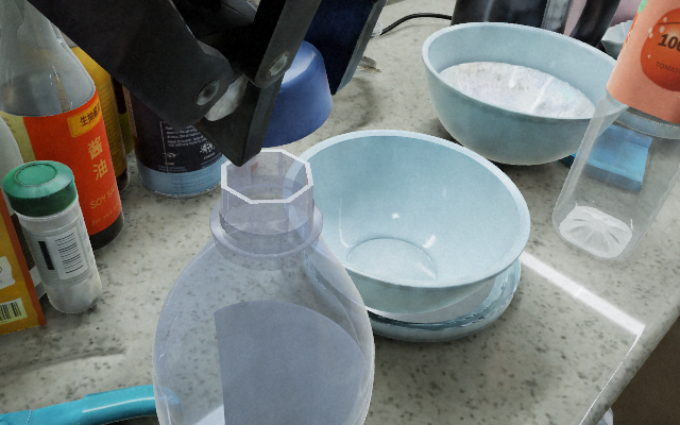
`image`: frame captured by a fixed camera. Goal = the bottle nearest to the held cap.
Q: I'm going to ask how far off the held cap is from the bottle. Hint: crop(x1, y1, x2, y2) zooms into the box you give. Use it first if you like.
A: crop(190, 60, 370, 240)
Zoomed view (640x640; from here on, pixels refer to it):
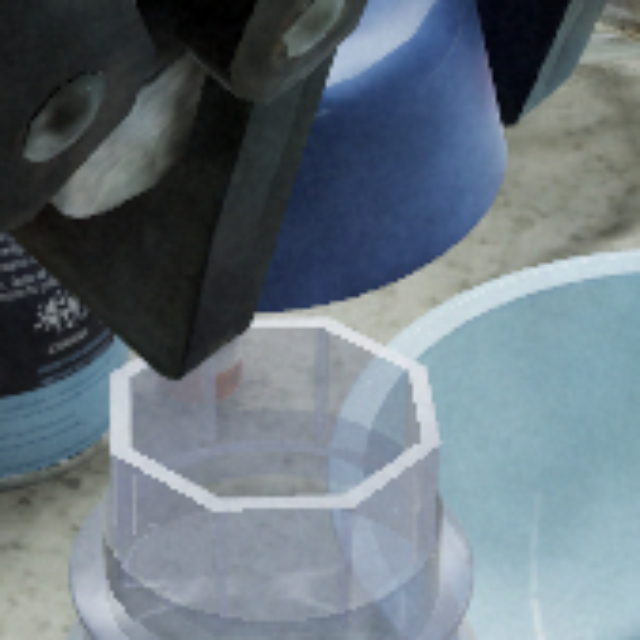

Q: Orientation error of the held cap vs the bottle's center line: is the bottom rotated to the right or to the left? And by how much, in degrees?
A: 13 deg right

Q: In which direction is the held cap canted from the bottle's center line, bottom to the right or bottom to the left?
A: Right

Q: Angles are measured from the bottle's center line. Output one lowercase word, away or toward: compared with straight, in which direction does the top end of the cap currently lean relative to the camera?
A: toward

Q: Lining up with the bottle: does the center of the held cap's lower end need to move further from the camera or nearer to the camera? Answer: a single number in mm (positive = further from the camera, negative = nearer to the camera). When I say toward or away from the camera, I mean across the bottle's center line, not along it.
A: -10.8

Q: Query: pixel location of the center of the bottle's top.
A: [274, 408]

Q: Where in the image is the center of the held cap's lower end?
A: [303, 186]

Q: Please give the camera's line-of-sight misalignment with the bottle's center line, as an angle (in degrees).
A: 54

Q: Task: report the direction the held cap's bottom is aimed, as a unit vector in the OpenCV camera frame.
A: [0.13, 0.70, 0.70]

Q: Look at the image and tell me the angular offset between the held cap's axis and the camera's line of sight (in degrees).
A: 57

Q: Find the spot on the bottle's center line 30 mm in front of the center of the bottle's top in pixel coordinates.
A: [275, 56]

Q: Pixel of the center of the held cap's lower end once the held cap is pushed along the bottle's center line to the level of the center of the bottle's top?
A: [301, 330]

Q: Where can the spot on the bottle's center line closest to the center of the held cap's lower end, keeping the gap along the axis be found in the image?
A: [274, 260]

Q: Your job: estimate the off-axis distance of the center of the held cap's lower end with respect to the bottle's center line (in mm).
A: 11.0
